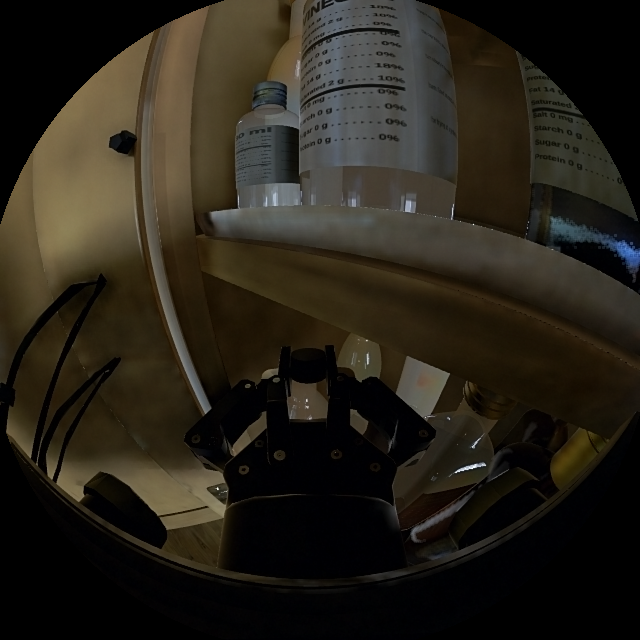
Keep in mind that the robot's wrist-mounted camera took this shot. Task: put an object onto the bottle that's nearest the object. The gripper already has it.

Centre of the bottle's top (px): (301, 379)
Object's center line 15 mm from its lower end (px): (308, 358)
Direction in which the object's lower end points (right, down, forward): [0.02, 0.97, 0.23]
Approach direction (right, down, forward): [0.00, 0.87, 0.49]
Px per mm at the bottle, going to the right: 1.2
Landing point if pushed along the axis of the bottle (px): (308, 379)
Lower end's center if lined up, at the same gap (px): (301, 375)
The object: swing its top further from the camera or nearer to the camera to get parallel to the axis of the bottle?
Nearer
